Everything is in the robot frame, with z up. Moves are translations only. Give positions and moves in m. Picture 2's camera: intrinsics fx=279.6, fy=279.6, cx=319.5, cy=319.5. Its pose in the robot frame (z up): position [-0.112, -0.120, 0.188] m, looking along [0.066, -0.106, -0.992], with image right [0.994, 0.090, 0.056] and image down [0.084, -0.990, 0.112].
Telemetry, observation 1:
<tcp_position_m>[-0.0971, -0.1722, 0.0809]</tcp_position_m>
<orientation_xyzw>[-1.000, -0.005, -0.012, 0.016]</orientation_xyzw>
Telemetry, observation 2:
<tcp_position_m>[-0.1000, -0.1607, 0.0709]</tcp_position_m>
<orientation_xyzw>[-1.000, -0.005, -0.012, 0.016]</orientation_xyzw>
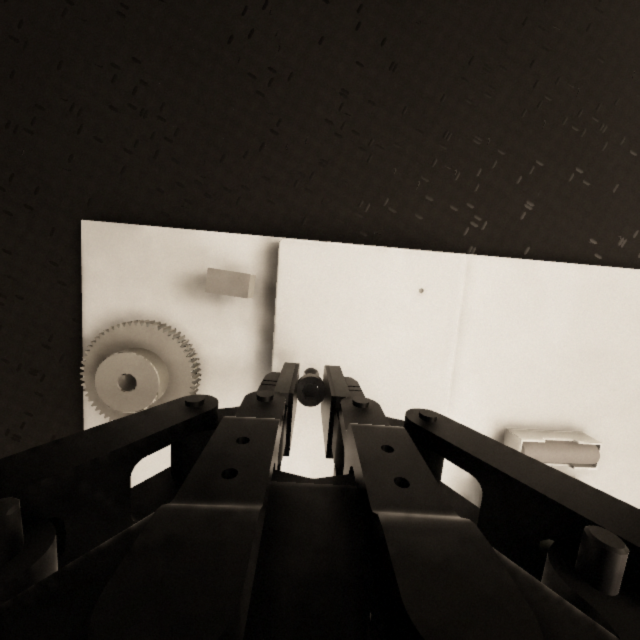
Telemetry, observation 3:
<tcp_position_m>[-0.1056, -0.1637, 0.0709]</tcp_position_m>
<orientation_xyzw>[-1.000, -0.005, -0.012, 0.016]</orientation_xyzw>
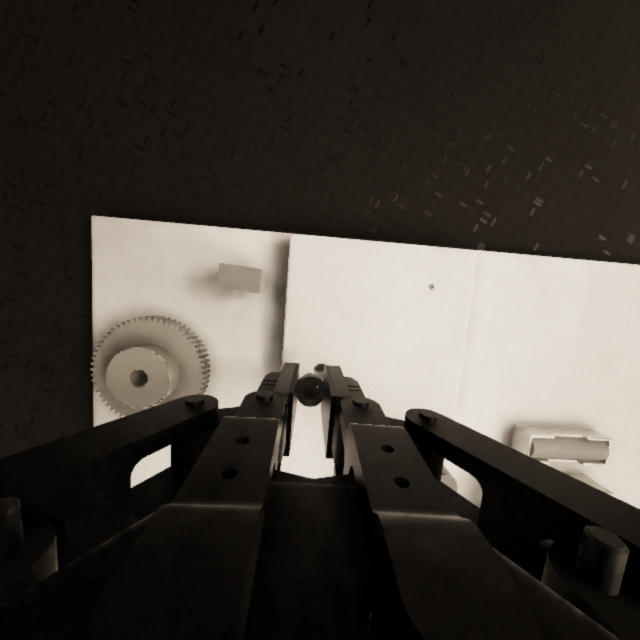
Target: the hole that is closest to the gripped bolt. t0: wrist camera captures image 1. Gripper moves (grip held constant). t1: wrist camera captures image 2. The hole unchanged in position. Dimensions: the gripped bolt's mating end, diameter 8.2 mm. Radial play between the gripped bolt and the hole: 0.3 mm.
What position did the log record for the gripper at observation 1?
[-0.0971, -0.1722, 0.0809]

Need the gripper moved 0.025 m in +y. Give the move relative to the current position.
[0.0000, 0.0250, 0.0000]

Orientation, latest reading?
[-1.000, -0.005, -0.012, 0.016]
